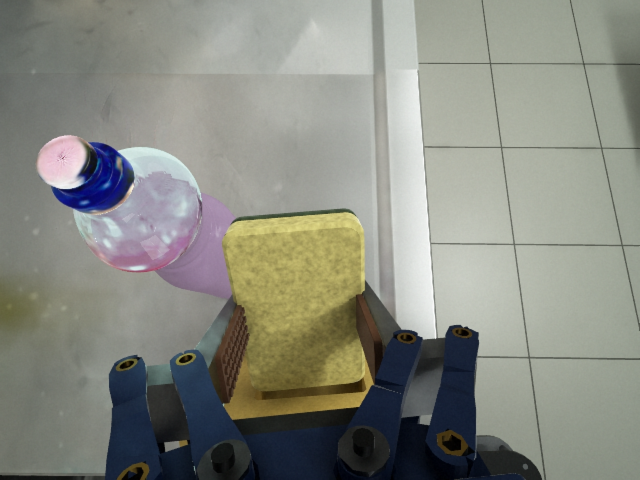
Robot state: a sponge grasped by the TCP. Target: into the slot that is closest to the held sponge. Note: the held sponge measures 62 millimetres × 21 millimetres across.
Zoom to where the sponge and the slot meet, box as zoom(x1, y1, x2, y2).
zoom(160, 130, 510, 480)
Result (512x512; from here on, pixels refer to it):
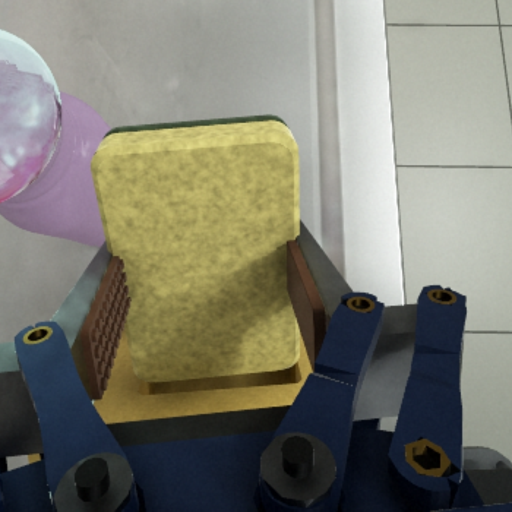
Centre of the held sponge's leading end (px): (217, 357)
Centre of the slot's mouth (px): (220, 370)
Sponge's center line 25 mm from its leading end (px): (212, 308)
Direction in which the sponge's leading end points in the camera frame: [0.06, 0.91, 0.41]
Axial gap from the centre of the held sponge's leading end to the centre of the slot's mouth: 7.3 mm
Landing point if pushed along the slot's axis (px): (219, 373)
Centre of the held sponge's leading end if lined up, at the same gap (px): (218, 354)

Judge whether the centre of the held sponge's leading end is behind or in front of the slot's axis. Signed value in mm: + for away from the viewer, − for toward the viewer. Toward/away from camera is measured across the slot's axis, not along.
-2.2

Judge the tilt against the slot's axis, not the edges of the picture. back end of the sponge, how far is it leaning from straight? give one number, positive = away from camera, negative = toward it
-12°

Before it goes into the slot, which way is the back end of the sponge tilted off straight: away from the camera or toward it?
The back end is tilted 12° toward the camera.

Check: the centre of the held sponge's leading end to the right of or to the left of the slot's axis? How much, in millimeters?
Left, 0.5 mm

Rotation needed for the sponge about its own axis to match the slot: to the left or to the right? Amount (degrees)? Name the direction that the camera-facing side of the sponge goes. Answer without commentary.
Left, 1°

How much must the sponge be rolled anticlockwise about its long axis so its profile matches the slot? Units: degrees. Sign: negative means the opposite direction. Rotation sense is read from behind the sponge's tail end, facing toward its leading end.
-1

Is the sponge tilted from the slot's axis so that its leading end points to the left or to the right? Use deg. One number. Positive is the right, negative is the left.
1

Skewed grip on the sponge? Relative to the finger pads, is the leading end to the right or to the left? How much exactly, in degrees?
0°
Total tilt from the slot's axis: 12°
